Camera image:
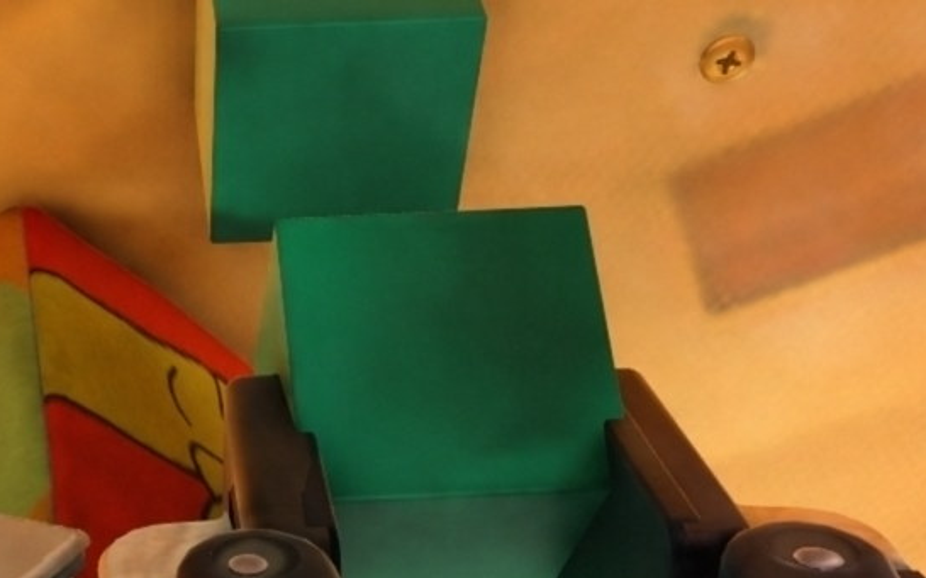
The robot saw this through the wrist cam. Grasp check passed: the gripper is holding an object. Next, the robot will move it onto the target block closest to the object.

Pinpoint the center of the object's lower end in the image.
(406, 289)
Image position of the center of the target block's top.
(342, 137)
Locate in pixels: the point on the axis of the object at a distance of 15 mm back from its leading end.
(424, 422)
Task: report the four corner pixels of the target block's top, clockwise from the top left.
(214, 25), (491, 15), (456, 238), (208, 247)
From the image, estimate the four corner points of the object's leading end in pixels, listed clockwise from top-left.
(274, 216), (587, 202), (519, 351), (252, 364)
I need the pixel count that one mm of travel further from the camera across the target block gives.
7.4
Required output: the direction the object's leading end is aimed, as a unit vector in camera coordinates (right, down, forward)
[-0.05, -0.93, 0.38]
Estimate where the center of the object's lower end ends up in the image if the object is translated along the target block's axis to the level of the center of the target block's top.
(369, 129)
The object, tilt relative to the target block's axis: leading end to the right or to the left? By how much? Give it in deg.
5 degrees right
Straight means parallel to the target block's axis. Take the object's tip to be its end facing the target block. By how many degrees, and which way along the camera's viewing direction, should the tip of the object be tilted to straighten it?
20° away from the camera
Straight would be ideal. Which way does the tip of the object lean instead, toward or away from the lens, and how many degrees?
Toward the lens, 20°
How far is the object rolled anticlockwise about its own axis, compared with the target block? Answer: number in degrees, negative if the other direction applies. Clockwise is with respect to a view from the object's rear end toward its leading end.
0
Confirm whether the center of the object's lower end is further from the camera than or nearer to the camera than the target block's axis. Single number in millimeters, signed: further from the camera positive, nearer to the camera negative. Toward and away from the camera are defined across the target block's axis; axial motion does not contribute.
-0.2
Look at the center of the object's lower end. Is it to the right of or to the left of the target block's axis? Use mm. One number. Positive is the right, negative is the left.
3.1
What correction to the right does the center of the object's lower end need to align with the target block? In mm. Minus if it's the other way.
-3.1
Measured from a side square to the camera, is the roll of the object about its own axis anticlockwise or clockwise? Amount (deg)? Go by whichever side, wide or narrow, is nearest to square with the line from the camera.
12 degrees clockwise
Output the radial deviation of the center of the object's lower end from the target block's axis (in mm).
3.1
